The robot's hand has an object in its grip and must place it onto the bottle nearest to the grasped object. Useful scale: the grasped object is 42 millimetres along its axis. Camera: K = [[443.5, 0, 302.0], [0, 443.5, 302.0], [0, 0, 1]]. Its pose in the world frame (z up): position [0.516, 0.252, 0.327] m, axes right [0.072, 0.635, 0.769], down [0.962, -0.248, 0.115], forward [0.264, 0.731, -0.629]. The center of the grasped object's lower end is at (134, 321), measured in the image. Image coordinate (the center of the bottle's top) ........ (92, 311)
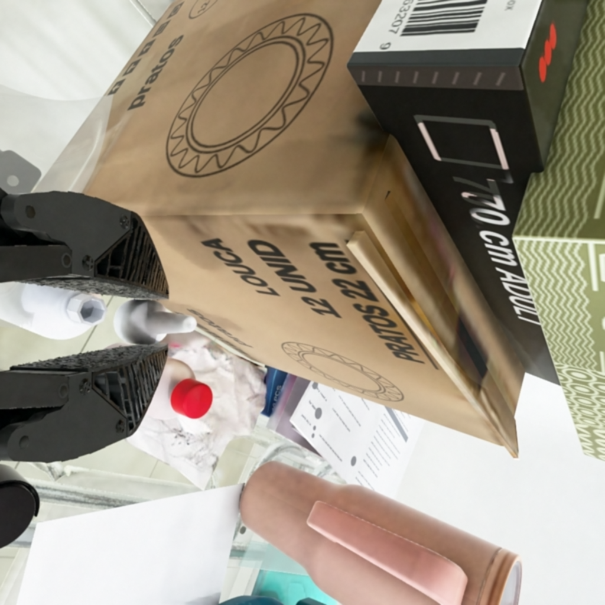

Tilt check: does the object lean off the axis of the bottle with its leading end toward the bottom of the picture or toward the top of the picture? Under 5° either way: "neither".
down
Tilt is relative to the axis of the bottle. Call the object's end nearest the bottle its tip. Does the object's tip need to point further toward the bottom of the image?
No
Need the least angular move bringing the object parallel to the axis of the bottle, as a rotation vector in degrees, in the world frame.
[0, 7, 0]
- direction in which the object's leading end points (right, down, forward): [-0.75, 0.01, 0.66]
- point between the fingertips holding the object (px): (158, 321)
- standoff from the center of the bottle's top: 34 mm
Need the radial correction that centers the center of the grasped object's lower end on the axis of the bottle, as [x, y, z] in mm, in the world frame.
[-0.8, -2.1, 0.0]
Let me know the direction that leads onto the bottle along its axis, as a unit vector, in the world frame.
[0.00, 0.00, -1.00]
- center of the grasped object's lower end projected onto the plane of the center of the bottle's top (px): (97, 311)
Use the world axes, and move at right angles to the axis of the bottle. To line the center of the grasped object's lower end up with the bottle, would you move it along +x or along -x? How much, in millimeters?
-x, 1 mm
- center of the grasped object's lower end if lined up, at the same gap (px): (129, 321)
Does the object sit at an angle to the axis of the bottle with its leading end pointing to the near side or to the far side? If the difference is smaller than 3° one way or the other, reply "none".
far side
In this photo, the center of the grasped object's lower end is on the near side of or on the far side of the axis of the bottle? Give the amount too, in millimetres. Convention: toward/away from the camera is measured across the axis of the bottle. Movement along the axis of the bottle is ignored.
far side, 2 mm
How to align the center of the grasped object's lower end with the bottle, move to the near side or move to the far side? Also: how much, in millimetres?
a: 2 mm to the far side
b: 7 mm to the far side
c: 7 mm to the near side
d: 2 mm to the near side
d
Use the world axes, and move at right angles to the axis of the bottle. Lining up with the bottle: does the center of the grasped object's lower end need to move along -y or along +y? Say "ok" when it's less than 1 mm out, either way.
-y
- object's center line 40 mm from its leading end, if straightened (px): (190, 336)
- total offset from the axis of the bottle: 2 mm
